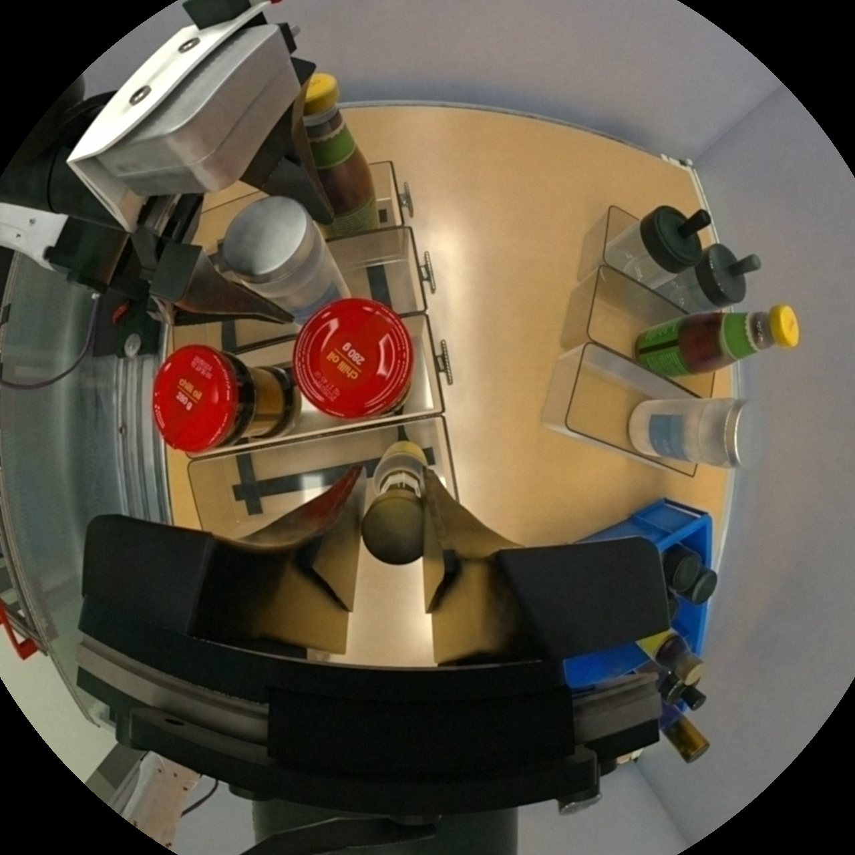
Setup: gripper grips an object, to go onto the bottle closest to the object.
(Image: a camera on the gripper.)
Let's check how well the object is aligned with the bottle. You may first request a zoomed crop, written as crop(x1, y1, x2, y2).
crop(340, 460, 460, 580)
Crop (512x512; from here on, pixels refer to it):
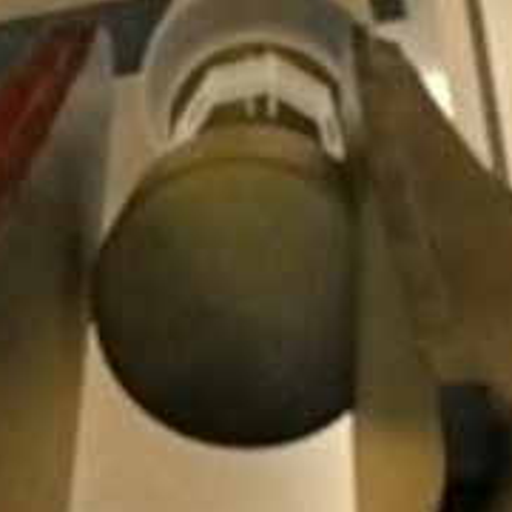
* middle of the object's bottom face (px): (250,259)
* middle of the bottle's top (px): (257,164)
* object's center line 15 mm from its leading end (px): (245,298)
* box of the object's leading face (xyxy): [114, 125, 386, 387]
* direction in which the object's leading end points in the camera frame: [-0.05, 0.03, 1.00]
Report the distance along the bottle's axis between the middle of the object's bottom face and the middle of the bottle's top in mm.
Hard to tell when looking along the axis: about 27 to 45 mm. A side view would help.
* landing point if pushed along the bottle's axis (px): (258,178)
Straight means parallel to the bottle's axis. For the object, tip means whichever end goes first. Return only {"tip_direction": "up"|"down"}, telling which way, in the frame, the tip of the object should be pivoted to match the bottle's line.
{"tip_direction": "up"}
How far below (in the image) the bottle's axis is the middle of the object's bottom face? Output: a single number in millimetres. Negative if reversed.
1.7
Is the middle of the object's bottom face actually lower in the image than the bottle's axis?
yes
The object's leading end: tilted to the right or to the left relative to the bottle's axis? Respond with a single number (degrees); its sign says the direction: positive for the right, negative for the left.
0
